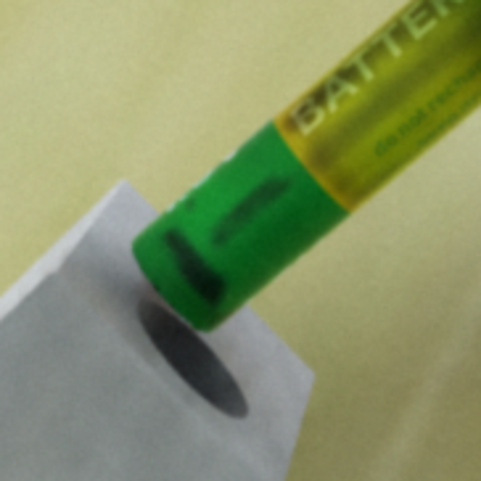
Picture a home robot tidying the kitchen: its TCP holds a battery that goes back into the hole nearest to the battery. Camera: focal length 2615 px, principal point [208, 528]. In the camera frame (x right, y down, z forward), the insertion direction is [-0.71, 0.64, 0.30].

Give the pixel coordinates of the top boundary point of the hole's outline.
[139, 301]

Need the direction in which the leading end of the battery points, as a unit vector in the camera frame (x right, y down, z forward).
[-0.75, 0.62, 0.24]

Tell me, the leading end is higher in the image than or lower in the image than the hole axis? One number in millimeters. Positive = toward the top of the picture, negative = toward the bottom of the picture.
6

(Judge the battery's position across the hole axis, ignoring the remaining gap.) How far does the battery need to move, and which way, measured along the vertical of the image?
6 mm toward the bottom

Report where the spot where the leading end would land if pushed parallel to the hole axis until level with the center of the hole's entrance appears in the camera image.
[150, 305]

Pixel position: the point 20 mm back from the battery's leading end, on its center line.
[349, 134]

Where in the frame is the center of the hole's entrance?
[193, 359]

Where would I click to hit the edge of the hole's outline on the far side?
[207, 344]

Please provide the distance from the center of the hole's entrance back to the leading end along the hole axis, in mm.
2 mm

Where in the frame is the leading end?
[168, 289]

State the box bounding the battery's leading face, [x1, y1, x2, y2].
[126, 242, 209, 337]

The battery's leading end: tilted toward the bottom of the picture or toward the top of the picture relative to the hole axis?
Up

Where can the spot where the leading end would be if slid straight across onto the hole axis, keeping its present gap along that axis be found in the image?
[210, 342]

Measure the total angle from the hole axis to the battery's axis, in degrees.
4.3 deg
